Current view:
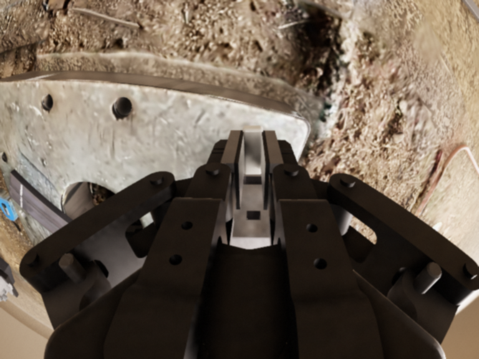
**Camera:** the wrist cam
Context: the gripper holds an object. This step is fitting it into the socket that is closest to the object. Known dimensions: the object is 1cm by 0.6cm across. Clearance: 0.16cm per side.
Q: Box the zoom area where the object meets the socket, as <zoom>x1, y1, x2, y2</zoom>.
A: <zoom>180, 80, 300, 200</zoom>
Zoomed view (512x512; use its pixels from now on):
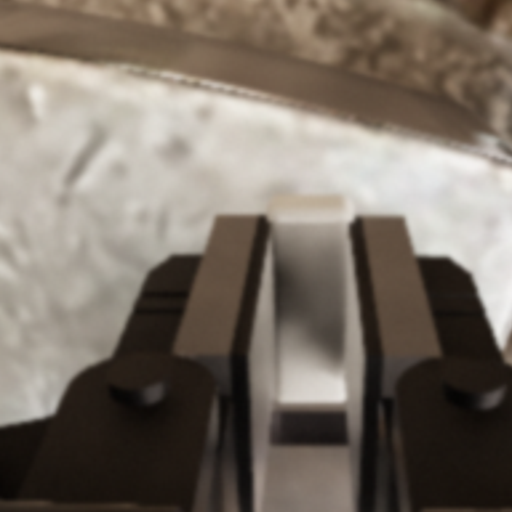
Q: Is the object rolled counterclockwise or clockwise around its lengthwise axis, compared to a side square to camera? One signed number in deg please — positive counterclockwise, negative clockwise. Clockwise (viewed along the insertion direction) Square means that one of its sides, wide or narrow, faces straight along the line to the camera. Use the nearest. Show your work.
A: Across its leading end, its midline runs from (272, 392) to (348, 393)
Square to the camera, that would run from (272, 393) to (348, 393)
So it's rolled about 1° clockwise
=> -1
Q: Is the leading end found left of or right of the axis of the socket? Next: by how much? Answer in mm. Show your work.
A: Leading end at (310, 393), socket at (313, 427)
Gap along the axis ≈ 11.0 mm
Pushed straight in, it lands at (310, 461)
Its miss has a component of 3.3 px left
Scale that way ≈ 7.05 px/mm
Offset = 3.3 / 7.05 = 0.5 mm
=> Left, 0.5 mm
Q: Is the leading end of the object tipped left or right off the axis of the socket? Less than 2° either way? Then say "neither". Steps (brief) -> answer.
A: Leading end at (310, 393)
20 mm back along its center line: (310, 261)
If it were straight, that would be at (310, 251)
The difference has a component of 0.2 px left
At about 8.3 px/mm, that's 0.2 / 8.3 = 0.0 mm
Its tail end leans asin(0.0 / 20) = 0° that way
=> neither
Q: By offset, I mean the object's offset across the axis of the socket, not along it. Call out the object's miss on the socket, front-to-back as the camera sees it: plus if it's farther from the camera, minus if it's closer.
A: -8.9 mm
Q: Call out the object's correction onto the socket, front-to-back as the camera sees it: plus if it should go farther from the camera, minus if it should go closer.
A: +8.9 mm
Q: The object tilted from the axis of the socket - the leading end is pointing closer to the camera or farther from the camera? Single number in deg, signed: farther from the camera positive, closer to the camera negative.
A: 8
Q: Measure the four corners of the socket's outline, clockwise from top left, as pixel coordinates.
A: (269, 411), (357, 411), (360, 445), (267, 444)
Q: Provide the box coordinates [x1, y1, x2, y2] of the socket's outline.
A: [267, 411, 360, 445]
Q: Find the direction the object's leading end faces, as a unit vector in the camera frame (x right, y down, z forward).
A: [0.04, 0.77, 0.64]
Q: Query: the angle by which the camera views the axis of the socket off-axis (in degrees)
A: 58°
